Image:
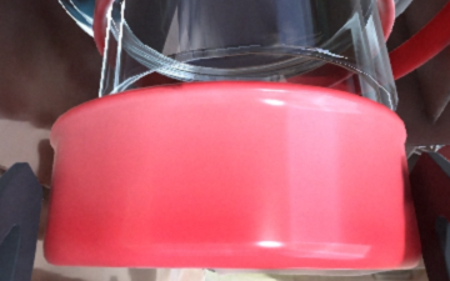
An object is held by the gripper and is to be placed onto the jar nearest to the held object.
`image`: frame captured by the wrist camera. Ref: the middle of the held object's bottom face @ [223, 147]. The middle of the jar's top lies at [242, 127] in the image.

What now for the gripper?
Swing the object's rear end 4° toward the viewer, pivoting on its leading end. Shift the object 6.7 mm to the right and 2.2 mm away from the viewer. Then slide it straight on.
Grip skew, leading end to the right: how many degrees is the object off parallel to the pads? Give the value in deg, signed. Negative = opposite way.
1
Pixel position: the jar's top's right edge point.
[390, 123]
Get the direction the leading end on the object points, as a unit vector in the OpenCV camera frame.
[0.01, -0.93, 0.36]
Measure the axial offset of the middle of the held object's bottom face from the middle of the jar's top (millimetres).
7.8 mm
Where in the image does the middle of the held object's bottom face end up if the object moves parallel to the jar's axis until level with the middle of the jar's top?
[222, 125]
